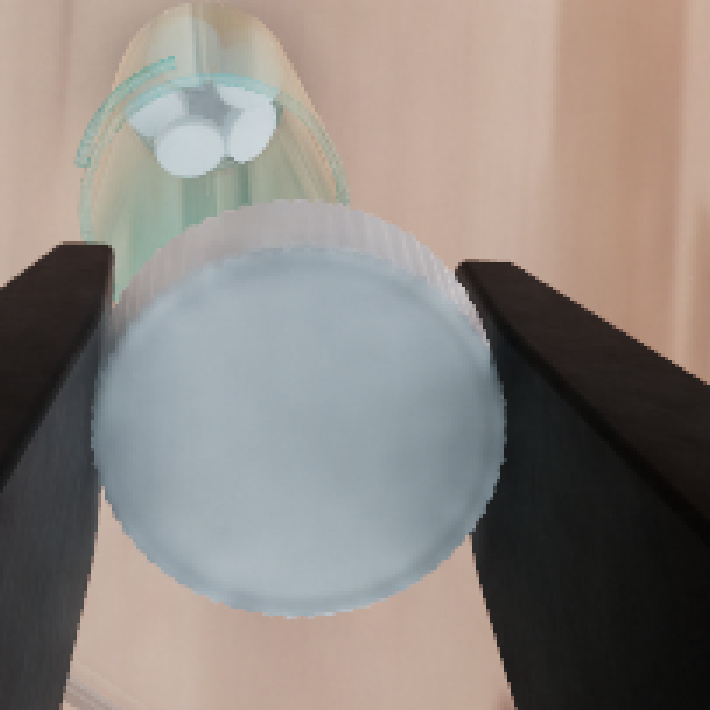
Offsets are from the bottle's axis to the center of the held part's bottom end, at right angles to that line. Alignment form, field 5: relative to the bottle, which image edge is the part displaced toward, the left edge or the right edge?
Right edge
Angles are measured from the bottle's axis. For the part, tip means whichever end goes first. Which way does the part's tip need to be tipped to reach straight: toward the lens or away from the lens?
Away from the lens, by 10°.
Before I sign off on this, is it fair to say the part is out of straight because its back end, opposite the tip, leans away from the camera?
Yes
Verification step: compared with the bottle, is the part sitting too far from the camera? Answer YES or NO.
YES
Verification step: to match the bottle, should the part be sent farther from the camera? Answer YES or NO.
NO
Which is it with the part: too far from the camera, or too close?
Too far from the camera, 6.1 mm.
